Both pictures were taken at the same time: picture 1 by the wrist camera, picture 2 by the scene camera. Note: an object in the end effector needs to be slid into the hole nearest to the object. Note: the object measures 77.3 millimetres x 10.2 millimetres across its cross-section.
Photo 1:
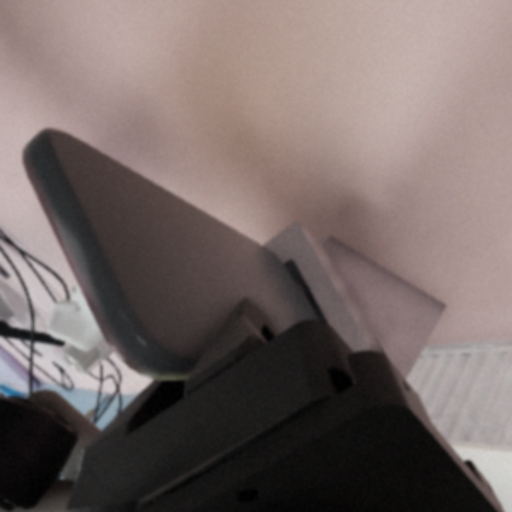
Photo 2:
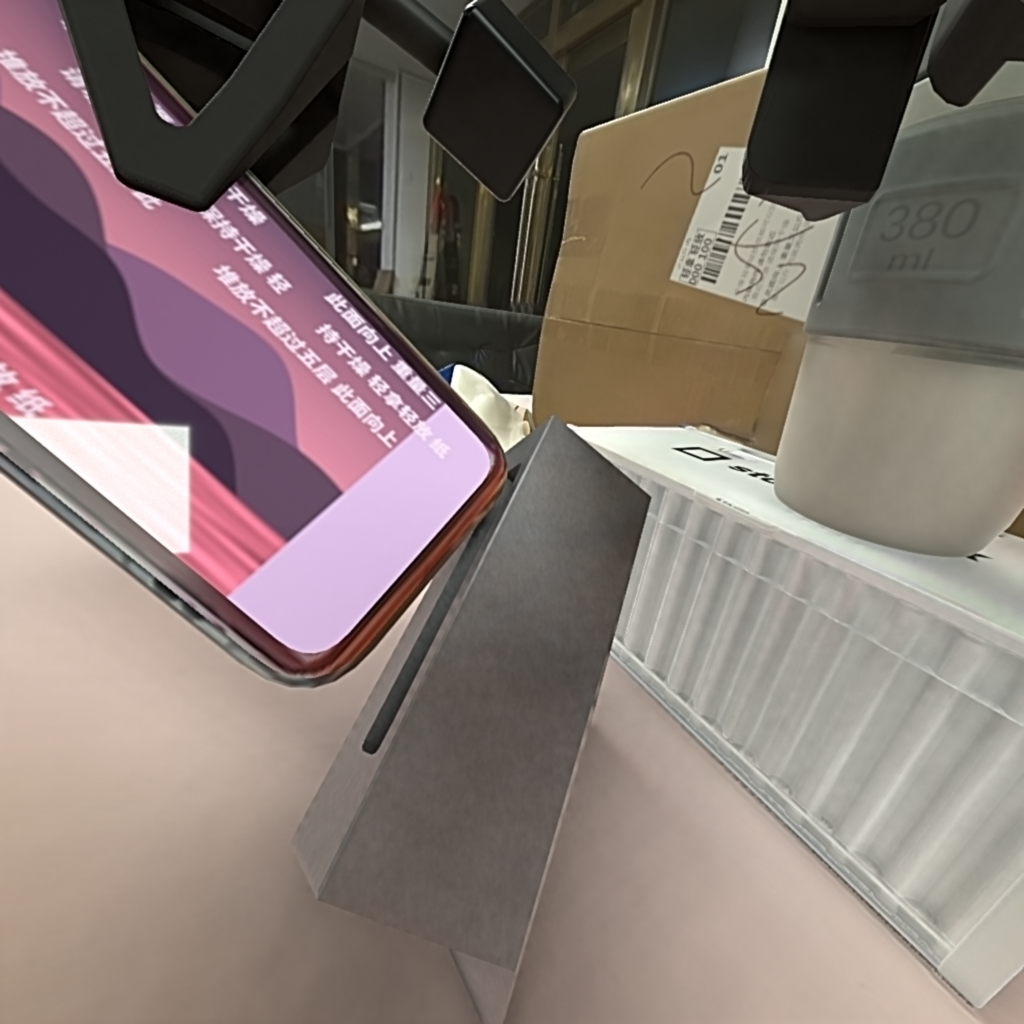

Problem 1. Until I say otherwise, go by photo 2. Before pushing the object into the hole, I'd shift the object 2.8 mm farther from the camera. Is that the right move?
No. Swing the object's tail end 10° down in the image and 3° closer to the camera, pivoting on its leading end. Then make that move, and guide it straight in.
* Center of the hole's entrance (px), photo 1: (311, 313)
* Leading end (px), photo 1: (303, 312)
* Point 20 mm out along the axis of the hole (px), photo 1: (297, 303)
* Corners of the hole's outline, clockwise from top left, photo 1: (277, 268), (292, 257), (350, 363), (333, 374)
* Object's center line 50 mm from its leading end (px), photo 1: (268, 300)
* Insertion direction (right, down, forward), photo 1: [0.40, 0.19, 0.90]
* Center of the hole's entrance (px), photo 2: (453, 584)
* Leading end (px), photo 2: (435, 571)
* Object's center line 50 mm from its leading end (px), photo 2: (267, 412)
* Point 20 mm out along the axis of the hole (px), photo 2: (383, 539)
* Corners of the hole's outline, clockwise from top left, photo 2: (503, 474), (524, 459), (375, 756), (359, 749)
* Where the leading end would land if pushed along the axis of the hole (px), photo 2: (456, 585)
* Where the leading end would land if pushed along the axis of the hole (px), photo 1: (307, 314)
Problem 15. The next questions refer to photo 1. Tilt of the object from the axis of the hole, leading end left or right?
Left
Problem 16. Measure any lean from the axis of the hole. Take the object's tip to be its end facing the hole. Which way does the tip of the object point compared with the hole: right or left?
Left
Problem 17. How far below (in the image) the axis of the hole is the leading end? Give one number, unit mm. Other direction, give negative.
0.5
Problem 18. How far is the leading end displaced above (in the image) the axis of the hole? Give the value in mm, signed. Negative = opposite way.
-0.5
